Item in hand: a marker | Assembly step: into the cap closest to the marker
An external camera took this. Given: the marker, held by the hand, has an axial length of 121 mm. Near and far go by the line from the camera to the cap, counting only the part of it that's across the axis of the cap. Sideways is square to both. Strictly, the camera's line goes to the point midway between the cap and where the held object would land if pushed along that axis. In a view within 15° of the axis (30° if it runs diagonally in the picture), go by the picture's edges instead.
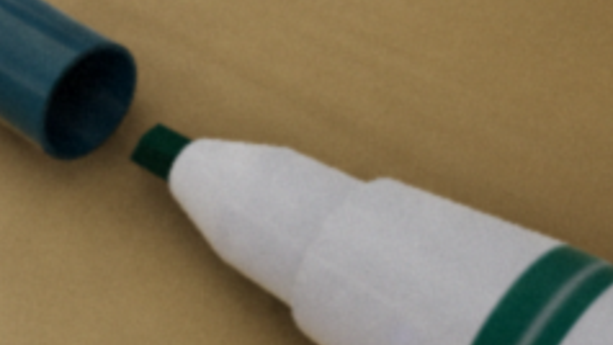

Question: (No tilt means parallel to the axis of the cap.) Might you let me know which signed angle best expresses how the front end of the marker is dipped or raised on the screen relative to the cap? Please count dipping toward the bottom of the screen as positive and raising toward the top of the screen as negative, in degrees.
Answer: +2°
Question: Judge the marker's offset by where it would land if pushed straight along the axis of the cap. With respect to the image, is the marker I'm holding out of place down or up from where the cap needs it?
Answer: down
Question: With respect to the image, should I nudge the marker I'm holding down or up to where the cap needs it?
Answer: up
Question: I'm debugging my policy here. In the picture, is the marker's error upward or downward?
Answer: Downward
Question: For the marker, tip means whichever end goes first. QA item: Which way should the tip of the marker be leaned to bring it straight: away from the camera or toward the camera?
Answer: The tip should be leaned 2° toward the camera.
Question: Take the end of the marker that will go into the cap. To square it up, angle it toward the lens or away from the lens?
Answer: Toward the lens
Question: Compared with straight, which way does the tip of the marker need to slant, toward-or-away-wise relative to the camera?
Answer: Toward the camera
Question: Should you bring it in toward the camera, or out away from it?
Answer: In toward the camera
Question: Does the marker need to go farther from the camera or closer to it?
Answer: Closer to the camera, by 1.9 mm.
